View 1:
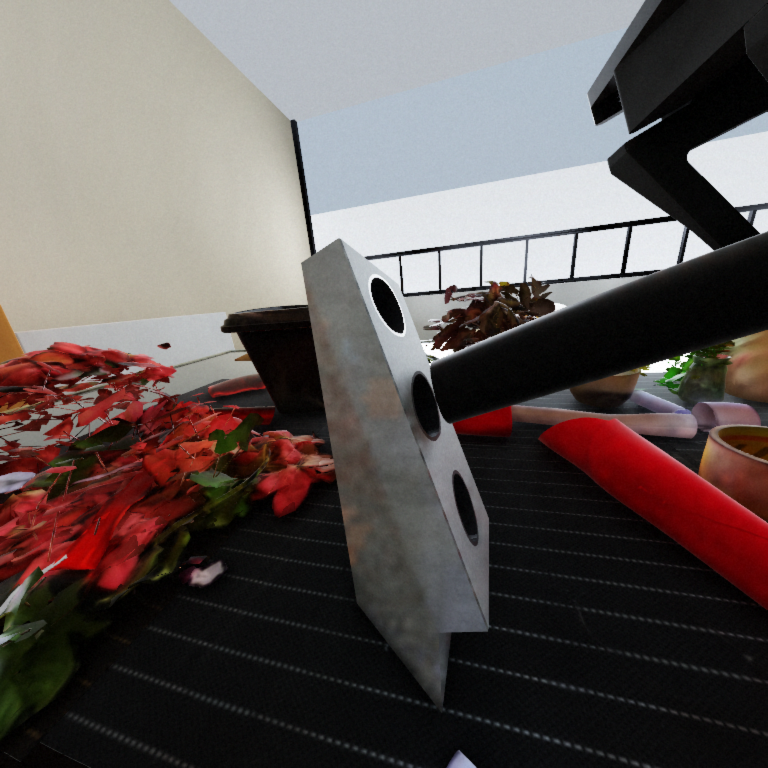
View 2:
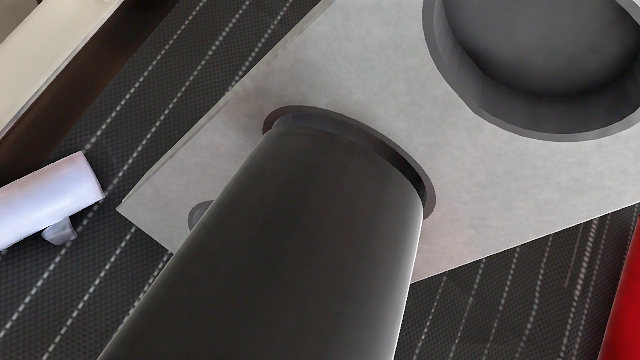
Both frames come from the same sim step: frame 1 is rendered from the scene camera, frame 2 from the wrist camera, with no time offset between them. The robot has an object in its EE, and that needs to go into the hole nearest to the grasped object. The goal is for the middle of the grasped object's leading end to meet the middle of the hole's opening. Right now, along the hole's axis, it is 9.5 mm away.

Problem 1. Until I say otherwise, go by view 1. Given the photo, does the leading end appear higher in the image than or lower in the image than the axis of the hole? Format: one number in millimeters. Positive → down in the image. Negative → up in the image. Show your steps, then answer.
Leading end at (440, 391), hole at (426, 403)
Gap along the axis ≈ 9.5 mm
Pushed straight in, it lands at (423, 397)
Its miss has a component of 6.8 px up in the image
Scale that way ≈ 1.98 px/mm
Offset = 6.8 / 1.98 = 3.4 mm
Final answer: -3.4
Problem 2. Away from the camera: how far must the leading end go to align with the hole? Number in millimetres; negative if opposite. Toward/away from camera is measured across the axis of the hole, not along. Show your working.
View 1: leading end at (440, 391), hole at (426, 403)
View 2: leading end at (341, 183), hole at (346, 170)
Let g be the gap along the axis, d the offset away from view 1's camera, and s the offset downward in view 1
s ≈ -3.5 mm
In view 1 it looks 8.6 mm out along the axis: 0.97 g + 0.25 d = 8.6
In view 2 it looks 0.0 mm across the axis (right is positive): 0.85 d - 0.53 s = 0.0
Solving: g = 9.4 mm, d = -2.2 mm
Final answer: 2.2
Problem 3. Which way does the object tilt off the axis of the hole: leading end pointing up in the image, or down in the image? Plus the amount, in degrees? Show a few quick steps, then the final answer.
Leading end at (440, 391)
50 mm back along its center line: (551, 353)
If it were straight, that would be at (550, 352)
The difference has a component of 0.8 px down in the image
At about 2.36 px/mm, that's 0.8 / 2.36 = 0.3 mm
Its back end leans asin(0.3 / 50) = 0° that way
Final answer: 0°
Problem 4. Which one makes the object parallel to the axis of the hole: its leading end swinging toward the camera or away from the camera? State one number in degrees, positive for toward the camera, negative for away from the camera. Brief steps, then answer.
If it were straight, the object would be seen about 79° from end-on
It's seen about 78° from end-on
Its back end leans 79 - 78 = 1° toward the camera, so its leading end points away from the camera
Final answer: 1
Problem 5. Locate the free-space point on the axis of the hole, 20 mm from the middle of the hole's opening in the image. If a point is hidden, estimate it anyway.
(464, 390)
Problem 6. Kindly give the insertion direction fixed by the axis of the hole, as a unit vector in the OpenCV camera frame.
[-0.87, 0.34, 0.36]
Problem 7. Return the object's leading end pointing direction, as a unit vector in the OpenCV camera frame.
[-0.86, 0.34, 0.39]
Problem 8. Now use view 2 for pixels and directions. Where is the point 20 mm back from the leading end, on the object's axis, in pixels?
(314, 241)
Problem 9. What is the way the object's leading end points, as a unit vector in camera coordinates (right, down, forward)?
[0.32, -0.63, 0.71]
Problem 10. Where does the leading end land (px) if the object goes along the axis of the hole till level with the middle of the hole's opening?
(350, 160)
